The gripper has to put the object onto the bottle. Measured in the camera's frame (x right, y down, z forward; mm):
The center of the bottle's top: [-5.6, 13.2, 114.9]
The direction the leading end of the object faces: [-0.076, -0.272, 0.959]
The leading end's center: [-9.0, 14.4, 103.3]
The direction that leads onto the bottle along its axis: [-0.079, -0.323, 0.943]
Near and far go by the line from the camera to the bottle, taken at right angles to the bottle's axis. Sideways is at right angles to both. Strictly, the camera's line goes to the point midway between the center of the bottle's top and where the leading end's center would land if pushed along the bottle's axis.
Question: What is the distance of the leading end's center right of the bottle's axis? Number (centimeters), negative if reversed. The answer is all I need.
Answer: -0.43

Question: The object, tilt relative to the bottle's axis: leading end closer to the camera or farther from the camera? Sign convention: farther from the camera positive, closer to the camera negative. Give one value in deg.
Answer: 3

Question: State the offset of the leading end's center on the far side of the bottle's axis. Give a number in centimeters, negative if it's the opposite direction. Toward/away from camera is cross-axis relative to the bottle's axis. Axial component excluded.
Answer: -0.26
